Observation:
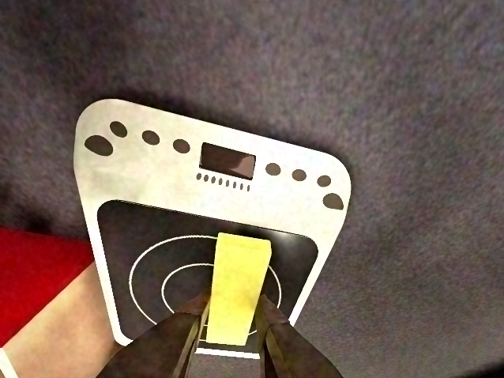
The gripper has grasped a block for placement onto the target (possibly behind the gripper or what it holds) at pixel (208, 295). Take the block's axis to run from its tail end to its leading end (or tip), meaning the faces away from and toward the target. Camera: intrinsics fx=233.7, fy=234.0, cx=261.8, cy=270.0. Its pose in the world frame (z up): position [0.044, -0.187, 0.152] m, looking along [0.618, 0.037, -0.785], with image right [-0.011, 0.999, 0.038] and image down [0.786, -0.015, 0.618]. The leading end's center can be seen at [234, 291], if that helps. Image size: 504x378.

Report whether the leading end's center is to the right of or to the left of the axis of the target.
Right

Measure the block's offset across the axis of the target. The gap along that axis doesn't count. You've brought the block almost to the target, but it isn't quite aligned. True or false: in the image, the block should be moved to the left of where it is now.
True

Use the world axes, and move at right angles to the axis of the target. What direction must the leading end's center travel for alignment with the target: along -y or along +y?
-y

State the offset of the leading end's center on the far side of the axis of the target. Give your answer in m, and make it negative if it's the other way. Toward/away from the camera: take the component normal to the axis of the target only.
-0.0216

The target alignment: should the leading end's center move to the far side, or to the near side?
Far side
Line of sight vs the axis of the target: 45 degrees

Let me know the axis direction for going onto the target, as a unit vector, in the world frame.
[0.00, 0.00, -1.00]

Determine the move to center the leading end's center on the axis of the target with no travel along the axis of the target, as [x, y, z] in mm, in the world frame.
[17.9, -20.1, 0.0]
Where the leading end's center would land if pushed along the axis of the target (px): [235, 275]
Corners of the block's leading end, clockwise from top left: [218, 231], [270, 240], [245, 331], [208, 328]
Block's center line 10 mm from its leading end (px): [233, 303]
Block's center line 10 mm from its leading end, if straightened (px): [233, 303]

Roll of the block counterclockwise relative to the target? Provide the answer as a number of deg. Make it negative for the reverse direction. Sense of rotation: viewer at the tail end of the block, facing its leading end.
+1
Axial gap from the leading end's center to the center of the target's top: 0.0149 m

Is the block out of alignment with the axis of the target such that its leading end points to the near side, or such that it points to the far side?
Near side
